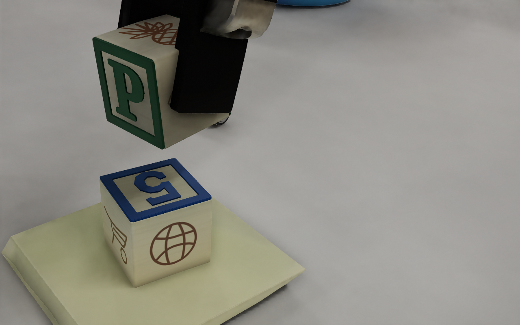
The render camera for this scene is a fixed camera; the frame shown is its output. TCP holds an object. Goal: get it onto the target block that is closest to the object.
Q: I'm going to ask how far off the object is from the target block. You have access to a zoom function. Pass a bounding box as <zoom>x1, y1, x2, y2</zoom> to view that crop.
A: <zoom>30, 0, 300, 270</zoom>
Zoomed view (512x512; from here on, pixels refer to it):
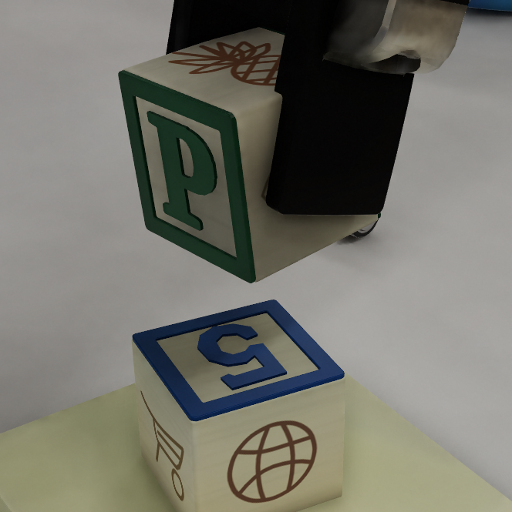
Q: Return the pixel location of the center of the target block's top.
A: [236, 353]
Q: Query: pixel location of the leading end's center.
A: [263, 224]
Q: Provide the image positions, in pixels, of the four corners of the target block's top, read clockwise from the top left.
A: [128, 334], [275, 297], [347, 372], [190, 419]
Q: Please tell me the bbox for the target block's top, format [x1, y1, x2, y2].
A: [128, 297, 347, 419]
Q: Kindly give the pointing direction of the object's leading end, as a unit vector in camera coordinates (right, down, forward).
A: [0.02, 0.84, 0.54]
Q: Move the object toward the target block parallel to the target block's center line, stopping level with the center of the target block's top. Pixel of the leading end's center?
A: [265, 335]
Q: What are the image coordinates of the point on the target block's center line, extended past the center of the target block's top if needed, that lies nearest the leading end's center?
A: [233, 241]
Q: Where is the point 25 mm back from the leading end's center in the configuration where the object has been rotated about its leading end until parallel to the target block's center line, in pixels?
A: [261, 90]
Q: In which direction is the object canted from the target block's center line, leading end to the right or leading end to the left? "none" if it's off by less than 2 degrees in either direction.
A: Right
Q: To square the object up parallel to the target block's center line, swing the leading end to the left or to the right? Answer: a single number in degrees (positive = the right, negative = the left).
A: -5
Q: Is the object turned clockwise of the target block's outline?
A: No.
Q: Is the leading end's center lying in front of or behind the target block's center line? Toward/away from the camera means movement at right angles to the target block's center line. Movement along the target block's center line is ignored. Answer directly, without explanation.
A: Behind
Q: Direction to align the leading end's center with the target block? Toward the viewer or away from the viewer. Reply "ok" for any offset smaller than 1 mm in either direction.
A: Toward
